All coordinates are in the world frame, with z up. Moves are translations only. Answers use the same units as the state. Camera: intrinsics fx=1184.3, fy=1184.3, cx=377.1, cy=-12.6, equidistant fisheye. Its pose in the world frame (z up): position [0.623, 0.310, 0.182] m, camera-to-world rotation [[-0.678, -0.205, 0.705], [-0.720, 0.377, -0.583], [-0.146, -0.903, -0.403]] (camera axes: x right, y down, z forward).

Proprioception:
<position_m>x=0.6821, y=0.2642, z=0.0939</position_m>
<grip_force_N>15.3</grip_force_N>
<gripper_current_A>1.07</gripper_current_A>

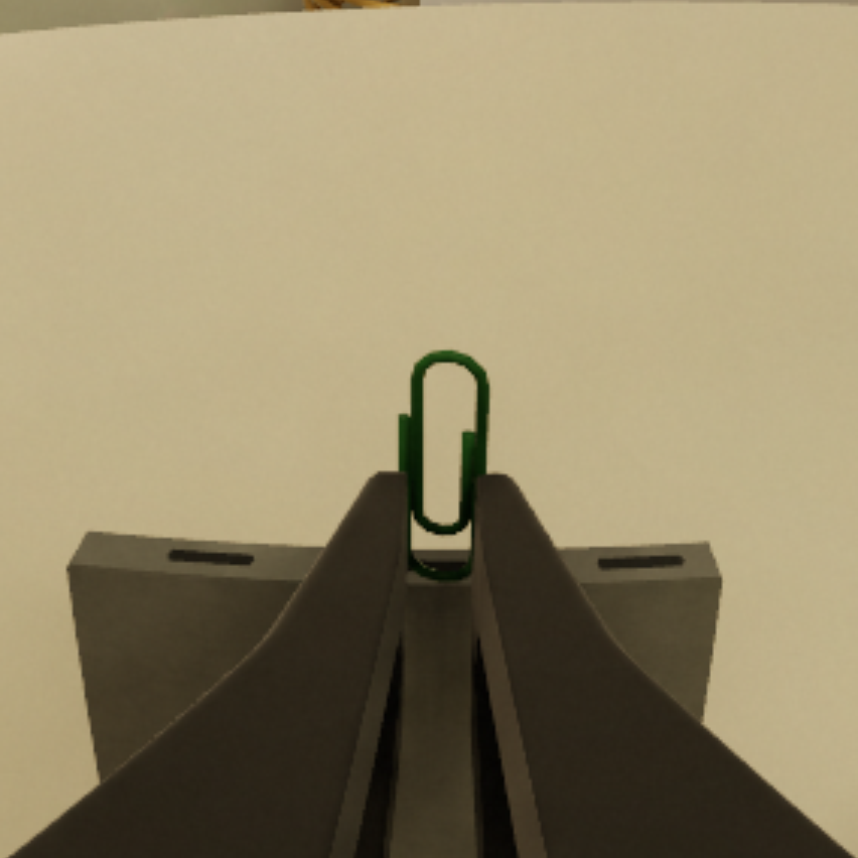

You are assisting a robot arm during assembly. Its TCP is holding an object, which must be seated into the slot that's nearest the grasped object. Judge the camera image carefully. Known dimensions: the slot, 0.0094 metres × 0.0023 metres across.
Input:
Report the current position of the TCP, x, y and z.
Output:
x=0.6821, y=0.2642, z=0.0939
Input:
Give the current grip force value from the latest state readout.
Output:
15.3 N
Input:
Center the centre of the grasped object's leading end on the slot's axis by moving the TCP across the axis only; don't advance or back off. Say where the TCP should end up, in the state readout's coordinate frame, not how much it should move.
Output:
x=0.6877, y=0.2610, z=0.0919
